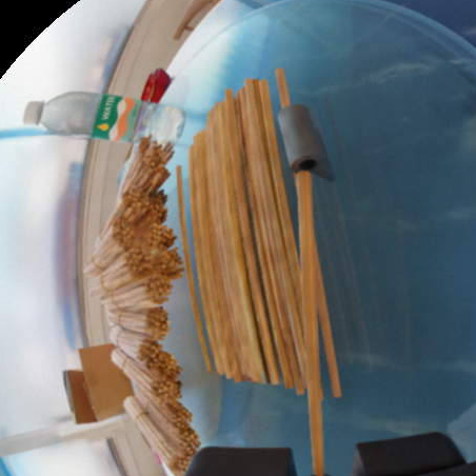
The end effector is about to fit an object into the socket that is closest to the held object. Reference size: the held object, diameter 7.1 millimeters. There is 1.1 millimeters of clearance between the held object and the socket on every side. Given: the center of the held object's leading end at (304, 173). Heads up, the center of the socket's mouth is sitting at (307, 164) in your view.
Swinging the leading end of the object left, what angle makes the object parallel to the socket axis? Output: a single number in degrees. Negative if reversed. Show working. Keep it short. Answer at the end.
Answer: Leading end at (304, 173)
50 mm back along its center line: (308, 266)
If it were straight, that would be at (326, 262)
The difference has a component of 19.6 px left
At about 2.09 px/mm, that's 19.6 / 2.09 = 9.4 mm
Its rear end leans asin(9.4 / 50) = 11° that way, so its leading end points right
Answer: 11

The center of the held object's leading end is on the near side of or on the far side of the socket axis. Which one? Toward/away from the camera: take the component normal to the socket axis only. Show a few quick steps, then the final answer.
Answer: Leading end at (304, 173), socket at (307, 164)
Gap along the axis ≈ 3.4 mm
Pushed straight in, it lands at (302, 168)
Its miss has a component of 2.0 px to the far side
Scale that way ≈ 1.01 px/mm
Offset = 2.0 / 1.01 = 2.0 mm
Answer: Far side

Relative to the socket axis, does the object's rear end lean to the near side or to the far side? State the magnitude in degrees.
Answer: Far side, 5°

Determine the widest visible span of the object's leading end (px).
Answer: 14 px

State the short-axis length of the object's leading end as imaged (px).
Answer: 6 px

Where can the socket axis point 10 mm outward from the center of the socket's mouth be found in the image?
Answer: (312, 180)

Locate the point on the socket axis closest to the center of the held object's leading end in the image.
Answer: (309, 170)
